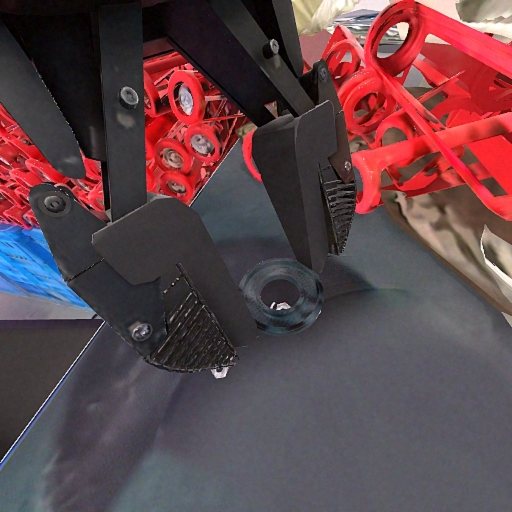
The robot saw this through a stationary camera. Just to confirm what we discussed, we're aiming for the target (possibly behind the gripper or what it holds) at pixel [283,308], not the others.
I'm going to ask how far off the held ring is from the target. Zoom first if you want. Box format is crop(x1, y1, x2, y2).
crop(200, 230, 330, 360)
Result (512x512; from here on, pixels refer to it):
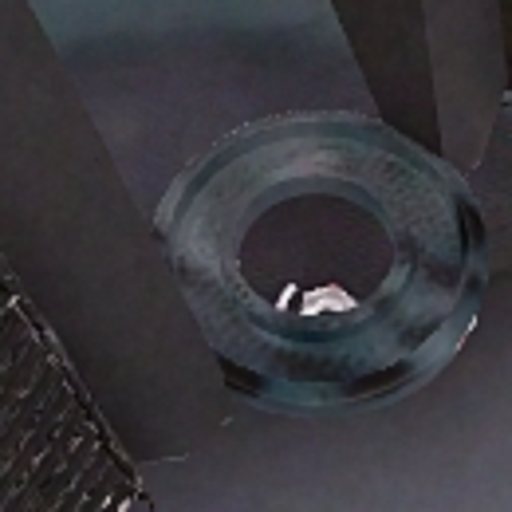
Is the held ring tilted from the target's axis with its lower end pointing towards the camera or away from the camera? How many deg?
1 degree towards
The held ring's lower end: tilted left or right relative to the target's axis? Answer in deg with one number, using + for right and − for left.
+4
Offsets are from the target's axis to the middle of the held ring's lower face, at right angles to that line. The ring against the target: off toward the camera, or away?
toward the camera
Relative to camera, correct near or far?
Far
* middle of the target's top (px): (330, 310)
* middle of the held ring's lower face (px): (315, 258)
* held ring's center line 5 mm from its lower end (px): (313, 240)
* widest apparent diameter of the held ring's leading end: 327 px
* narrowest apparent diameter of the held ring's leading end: 286 px
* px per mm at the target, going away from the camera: 5.6
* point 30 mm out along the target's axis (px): (335, 212)
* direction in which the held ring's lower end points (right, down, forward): [0.14, 0.65, 0.75]
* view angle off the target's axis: 26 degrees
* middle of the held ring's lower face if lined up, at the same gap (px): (333, 249)
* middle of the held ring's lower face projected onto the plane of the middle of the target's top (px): (313, 318)
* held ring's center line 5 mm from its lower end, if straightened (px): (315, 241)
